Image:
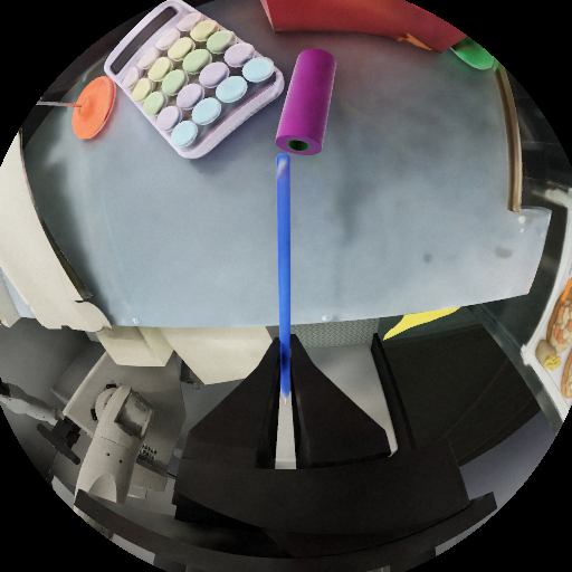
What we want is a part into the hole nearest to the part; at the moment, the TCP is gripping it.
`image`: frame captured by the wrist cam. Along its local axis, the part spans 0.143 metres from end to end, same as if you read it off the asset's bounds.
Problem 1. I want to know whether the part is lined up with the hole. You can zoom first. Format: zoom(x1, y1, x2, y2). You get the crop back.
zoom(230, 120, 350, 240)
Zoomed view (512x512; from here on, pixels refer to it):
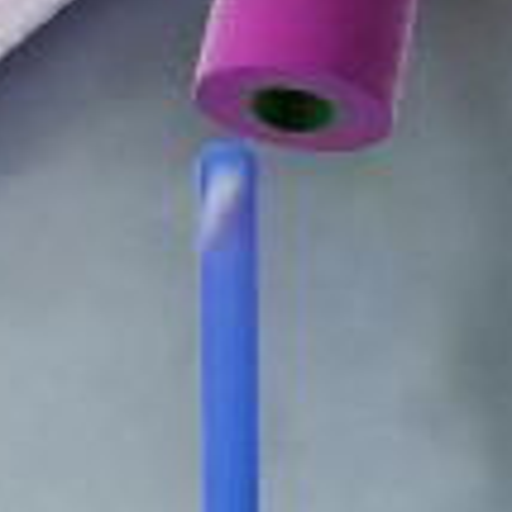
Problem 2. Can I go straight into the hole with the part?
Not yet. Tilt the part's rear end 11° to the left and 8° toward the viewer, pivoting on its leading end. Move the part 5.7 mm to the right and 3.2 mm away from the viewer. Then slide it straight in.
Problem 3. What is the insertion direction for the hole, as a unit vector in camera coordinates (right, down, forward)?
[0.18, -0.96, -0.21]
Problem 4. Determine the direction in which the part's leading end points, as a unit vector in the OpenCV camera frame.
[-0.01, -0.94, -0.35]
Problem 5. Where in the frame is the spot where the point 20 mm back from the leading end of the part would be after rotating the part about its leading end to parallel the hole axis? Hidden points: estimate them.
(188, 329)
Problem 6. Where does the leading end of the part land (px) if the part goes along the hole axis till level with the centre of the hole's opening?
(240, 88)
